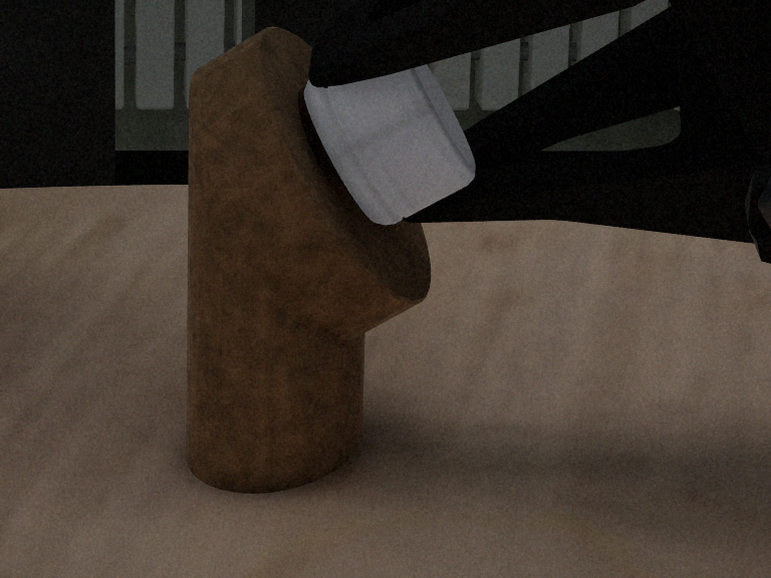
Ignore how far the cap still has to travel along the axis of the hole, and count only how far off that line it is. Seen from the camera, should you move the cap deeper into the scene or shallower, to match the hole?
Deeper
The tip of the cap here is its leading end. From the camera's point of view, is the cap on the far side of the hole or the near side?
The near side
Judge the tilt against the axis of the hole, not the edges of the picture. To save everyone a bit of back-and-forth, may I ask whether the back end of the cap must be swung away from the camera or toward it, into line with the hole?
Toward
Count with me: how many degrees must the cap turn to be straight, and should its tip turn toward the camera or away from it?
8 degrees, away from the camera.
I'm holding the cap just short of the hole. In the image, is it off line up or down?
up
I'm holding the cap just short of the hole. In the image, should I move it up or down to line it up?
down
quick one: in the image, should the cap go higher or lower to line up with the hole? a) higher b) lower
b
